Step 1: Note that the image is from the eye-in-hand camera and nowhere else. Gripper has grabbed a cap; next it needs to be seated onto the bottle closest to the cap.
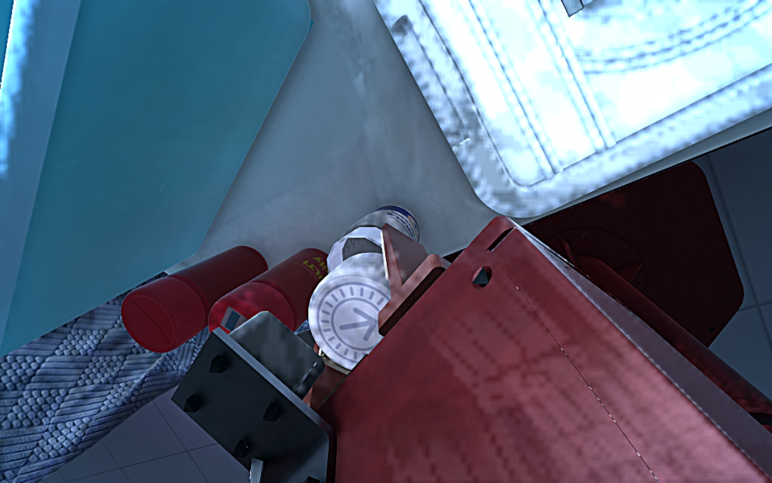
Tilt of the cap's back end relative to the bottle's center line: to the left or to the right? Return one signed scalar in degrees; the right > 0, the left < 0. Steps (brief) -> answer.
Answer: Leading end at (374, 299)
20 mm back along its center line: (361, 320)
If it were straight, that would be at (361, 321)
The difference has a component of 0.0 px to the right
At about 2.34 px/mm, that's 0.0 / 2.34 = 0.0 mm
Its back end leans asin(0.0 / 20) = 0° that way
=> 0
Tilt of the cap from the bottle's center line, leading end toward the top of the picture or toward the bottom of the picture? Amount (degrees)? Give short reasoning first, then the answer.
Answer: Leading end at (374, 299)
20 mm back along its center line: (361, 320)
If it were straight, that would be at (361, 321)
The difference has a component of 1.0 px toward the top of the picture
At about 2.17 px/mm, that's 1.0 / 2.17 = 0.5 mm
Its back end leans asin(0.5 / 20) = 1° that way, so its leading end points toward the bottom of the picture
=> down, 1°
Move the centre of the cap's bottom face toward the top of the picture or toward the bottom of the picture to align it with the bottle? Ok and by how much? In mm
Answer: up, 2.6 mm
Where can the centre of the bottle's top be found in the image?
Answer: (359, 268)
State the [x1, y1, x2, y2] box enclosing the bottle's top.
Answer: [327, 235, 393, 300]
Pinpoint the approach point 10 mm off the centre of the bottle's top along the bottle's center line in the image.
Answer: (353, 275)
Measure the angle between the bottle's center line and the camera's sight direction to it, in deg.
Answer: 28°
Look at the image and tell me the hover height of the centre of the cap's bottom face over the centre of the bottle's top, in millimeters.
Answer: 30.7 mm
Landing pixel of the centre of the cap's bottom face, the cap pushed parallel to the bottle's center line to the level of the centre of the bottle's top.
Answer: (389, 275)
